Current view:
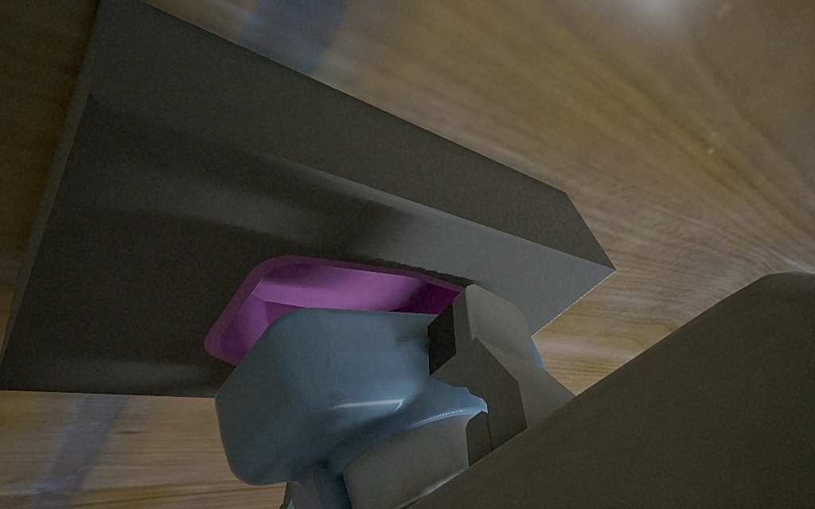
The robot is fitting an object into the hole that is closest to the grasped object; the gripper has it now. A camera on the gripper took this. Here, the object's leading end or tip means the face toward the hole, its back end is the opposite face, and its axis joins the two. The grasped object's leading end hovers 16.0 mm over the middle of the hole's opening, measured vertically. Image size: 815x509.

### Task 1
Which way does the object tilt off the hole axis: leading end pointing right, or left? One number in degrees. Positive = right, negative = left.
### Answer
-5

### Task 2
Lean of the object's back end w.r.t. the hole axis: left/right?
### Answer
right

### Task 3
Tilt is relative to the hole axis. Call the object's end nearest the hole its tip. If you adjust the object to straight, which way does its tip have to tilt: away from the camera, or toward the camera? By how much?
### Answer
Away from the camera, 4 degrees

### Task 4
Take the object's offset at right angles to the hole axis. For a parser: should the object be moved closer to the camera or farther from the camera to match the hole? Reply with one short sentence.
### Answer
It should be moved farther from the camera.

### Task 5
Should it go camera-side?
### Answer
No.

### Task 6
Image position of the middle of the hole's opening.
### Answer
[367, 333]

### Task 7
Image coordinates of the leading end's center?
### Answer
[377, 359]

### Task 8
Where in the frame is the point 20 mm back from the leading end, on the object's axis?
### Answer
[403, 427]

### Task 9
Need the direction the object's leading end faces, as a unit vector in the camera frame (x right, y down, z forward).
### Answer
[-0.36, -0.77, 0.53]

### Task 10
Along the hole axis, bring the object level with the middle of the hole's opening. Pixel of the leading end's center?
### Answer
[364, 311]

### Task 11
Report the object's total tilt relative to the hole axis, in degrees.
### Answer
6

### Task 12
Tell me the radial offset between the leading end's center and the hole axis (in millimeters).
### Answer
13
